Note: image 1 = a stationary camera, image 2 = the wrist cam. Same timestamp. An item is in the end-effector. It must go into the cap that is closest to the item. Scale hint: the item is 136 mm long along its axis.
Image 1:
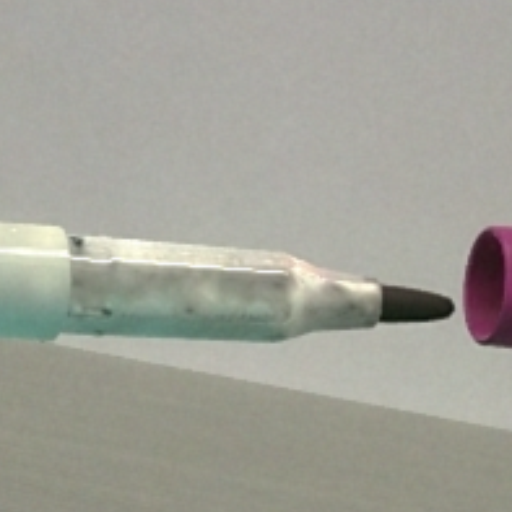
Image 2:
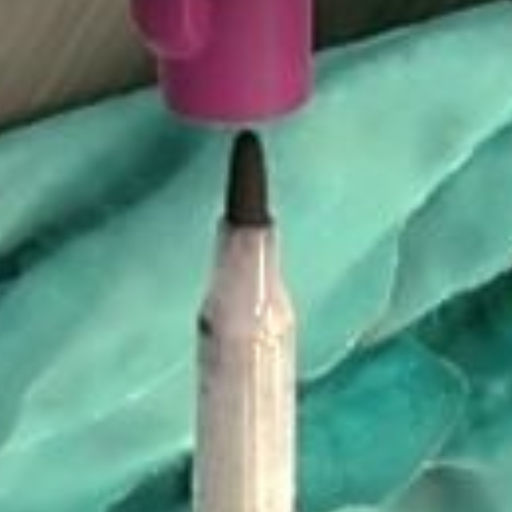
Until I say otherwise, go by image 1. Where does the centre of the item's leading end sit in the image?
(454, 308)
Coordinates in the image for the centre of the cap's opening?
(484, 285)
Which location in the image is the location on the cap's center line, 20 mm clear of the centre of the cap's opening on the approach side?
(274, 268)
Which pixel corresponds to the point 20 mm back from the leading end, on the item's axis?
(238, 295)
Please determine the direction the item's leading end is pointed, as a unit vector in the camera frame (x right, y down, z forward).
[0.95, 0.06, 0.31]
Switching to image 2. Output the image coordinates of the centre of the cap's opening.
(236, 99)
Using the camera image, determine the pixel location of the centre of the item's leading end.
(247, 129)
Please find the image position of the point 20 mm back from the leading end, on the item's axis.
(245, 359)
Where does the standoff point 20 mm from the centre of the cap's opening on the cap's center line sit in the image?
(248, 338)
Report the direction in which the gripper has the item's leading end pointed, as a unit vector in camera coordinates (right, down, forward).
[0.01, -0.79, -0.62]
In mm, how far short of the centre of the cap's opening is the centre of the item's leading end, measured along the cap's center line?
3.5 mm
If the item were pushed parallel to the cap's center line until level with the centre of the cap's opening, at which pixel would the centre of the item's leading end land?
(245, 86)
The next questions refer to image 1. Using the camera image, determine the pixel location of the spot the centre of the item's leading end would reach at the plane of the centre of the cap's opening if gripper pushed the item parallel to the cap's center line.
(490, 311)
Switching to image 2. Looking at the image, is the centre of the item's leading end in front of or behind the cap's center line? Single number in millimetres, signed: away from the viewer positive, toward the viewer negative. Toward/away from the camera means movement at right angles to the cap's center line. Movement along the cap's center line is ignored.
2.8
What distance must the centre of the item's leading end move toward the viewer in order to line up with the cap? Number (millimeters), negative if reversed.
2.8
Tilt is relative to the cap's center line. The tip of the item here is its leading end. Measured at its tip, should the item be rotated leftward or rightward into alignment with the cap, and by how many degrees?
Leftward, 3.1°
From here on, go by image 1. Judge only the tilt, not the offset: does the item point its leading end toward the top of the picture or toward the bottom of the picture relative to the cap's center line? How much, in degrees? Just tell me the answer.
1.0° up
